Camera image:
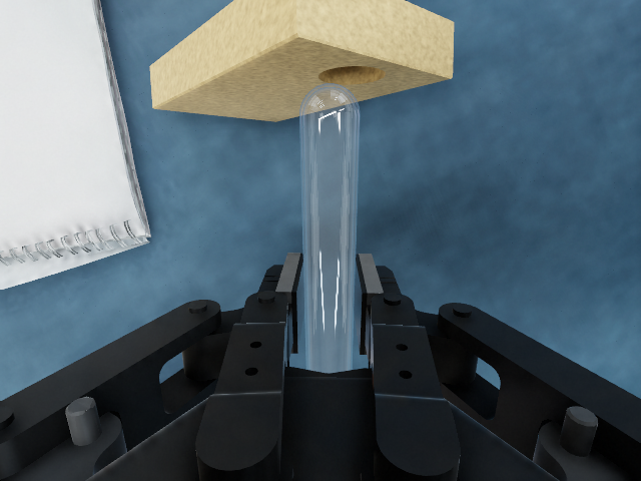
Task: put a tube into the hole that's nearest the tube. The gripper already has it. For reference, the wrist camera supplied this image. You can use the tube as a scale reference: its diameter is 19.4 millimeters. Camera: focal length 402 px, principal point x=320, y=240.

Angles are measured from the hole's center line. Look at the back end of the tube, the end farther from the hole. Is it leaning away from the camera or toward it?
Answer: Away

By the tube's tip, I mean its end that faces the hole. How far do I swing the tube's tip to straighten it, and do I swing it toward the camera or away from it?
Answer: 16°, away from the camera

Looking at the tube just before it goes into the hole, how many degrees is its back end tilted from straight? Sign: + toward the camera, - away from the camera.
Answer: -16°

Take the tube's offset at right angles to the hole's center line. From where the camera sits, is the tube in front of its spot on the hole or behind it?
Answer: in front

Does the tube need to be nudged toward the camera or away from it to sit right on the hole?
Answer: Away from it

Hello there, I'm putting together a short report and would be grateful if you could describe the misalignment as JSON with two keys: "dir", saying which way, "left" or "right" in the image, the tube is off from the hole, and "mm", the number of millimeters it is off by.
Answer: {"dir": "left", "mm": 6.9}
